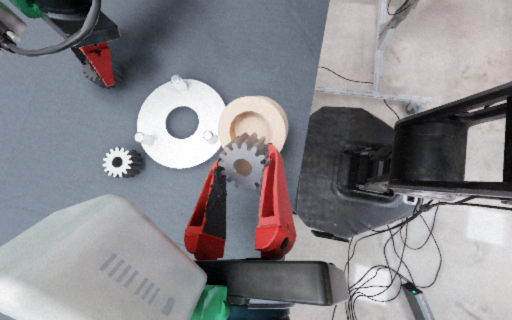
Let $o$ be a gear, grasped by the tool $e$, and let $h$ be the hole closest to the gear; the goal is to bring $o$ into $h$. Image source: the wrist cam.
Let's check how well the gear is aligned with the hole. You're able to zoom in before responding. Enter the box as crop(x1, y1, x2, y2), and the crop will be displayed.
crop(180, 90, 300, 210)
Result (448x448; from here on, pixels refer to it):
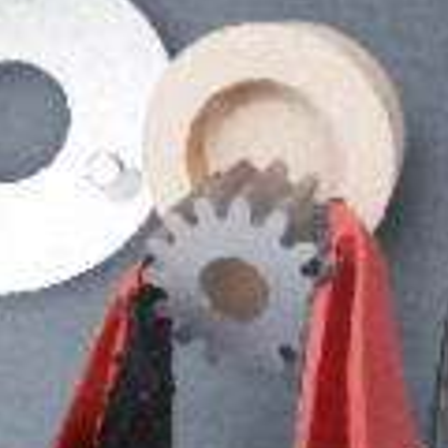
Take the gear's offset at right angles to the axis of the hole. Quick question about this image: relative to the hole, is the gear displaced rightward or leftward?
It's displaced rightward.
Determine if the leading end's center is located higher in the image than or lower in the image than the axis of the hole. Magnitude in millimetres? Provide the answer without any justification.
13.6 mm lower
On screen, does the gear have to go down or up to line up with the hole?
Up
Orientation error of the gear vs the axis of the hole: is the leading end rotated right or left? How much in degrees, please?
4 degrees right
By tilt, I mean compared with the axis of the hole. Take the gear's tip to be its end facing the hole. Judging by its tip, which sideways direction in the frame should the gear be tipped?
Left
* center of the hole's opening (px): (261, 162)
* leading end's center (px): (272, 241)
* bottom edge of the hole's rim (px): (262, 240)
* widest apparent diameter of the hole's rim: 165 px
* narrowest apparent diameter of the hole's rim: 153 px
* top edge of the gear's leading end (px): (268, 155)
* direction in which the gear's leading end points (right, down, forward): [0.30, -0.42, 0.86]
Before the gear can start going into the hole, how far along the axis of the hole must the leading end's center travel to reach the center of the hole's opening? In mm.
Unclear from this far: roughly 20 to 40 mm. A closer look would help.
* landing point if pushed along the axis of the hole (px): (295, 213)
